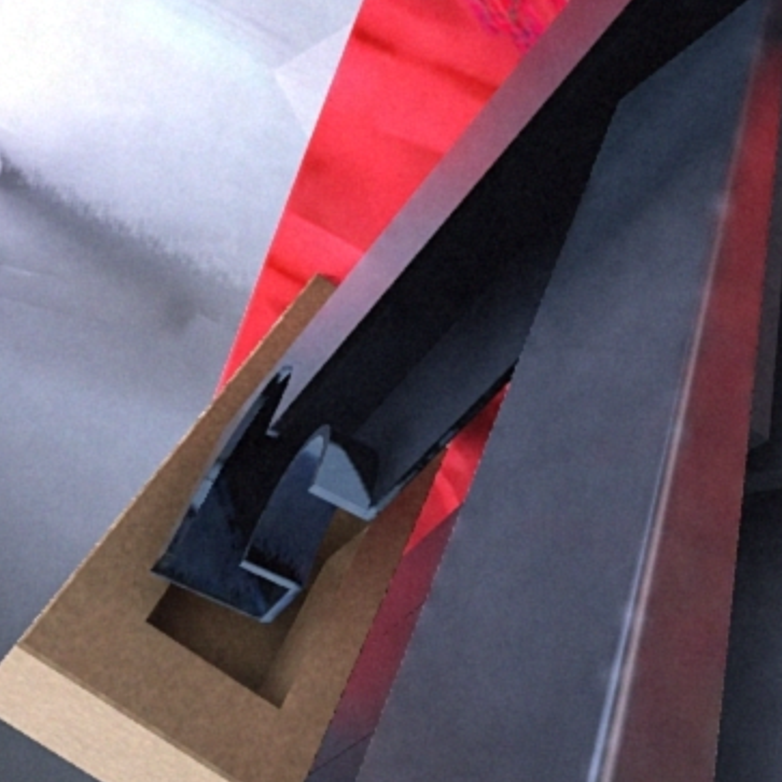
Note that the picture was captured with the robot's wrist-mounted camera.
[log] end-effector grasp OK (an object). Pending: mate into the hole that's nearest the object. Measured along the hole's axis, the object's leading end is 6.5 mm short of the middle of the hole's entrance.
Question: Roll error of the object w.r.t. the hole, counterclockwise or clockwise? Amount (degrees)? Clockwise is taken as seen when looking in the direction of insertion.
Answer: 8.5° counterclockwise
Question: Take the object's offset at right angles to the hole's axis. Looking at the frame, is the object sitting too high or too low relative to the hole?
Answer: Too high
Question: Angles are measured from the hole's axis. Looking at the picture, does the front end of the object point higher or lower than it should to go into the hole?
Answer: lower
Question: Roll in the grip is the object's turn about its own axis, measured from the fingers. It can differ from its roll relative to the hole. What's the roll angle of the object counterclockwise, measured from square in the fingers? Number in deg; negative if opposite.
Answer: -0.8
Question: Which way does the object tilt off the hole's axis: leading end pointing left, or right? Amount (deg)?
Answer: 1.4° left
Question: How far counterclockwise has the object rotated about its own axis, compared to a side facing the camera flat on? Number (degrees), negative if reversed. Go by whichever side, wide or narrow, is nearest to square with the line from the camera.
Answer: 18.1
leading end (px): (243, 519)
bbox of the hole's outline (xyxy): [144, 449, 370, 709]
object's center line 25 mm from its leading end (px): (309, 445)
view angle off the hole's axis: 26.9°
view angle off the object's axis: 35.1°
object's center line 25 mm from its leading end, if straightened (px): (301, 463)
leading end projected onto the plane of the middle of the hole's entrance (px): (230, 533)
